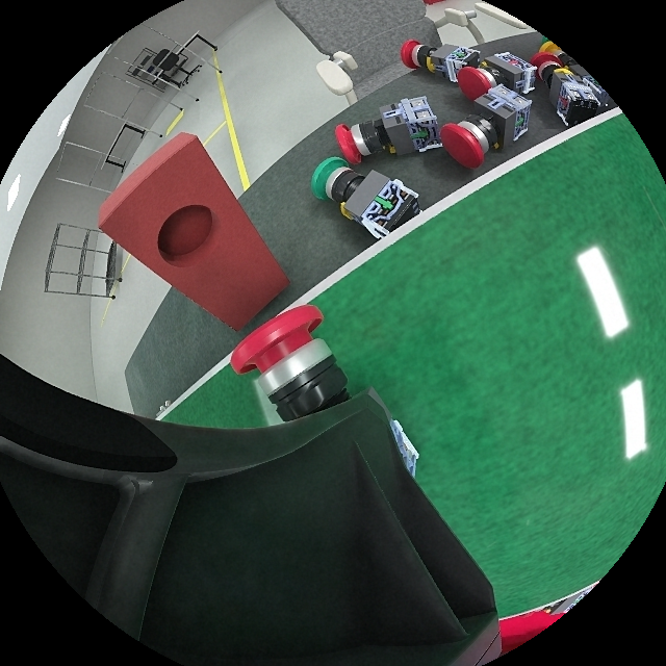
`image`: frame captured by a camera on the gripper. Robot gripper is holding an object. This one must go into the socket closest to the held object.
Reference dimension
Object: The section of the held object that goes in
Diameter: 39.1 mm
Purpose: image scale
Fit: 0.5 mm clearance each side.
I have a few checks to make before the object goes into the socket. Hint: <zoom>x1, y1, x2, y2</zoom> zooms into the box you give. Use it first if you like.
<zoom>80, 160, 410, 490</zoom>
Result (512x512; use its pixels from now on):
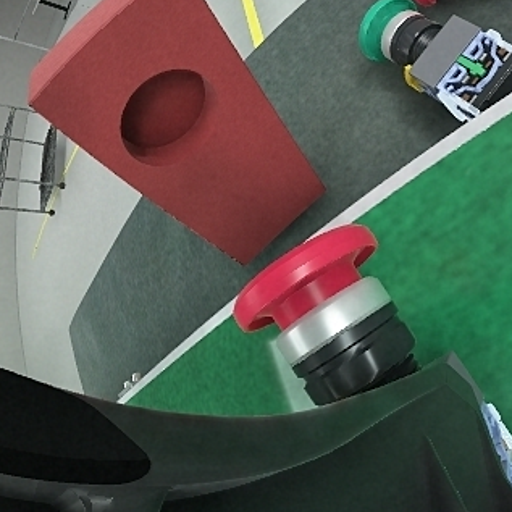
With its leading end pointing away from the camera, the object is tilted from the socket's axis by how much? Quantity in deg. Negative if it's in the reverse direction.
-19
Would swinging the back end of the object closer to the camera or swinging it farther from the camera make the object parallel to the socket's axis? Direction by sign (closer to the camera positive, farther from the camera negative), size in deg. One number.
19
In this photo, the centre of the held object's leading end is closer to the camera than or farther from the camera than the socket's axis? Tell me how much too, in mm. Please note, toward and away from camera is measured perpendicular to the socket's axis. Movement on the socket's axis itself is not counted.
farther, 2 mm
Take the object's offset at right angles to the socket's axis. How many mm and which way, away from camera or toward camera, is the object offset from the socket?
2 mm away from the camera.
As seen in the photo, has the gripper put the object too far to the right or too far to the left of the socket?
It has put it too far to the right.
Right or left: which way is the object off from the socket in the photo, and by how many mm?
Right, 3 mm
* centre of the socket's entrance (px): [171, 119]
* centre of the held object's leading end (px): [294, 262]
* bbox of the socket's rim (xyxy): [120, 69, 218, 166]
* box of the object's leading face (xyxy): [232, 218, 355, 301]
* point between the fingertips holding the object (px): [398, 402]
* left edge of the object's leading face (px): [235, 301]
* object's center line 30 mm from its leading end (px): [363, 365]
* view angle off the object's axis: 77°
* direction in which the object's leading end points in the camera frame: [-0.56, -0.82, 0.07]
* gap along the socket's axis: 84 mm
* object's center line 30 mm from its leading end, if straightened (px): [374, 353]
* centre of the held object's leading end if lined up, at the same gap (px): [281, 268]
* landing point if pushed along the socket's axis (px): [180, 117]
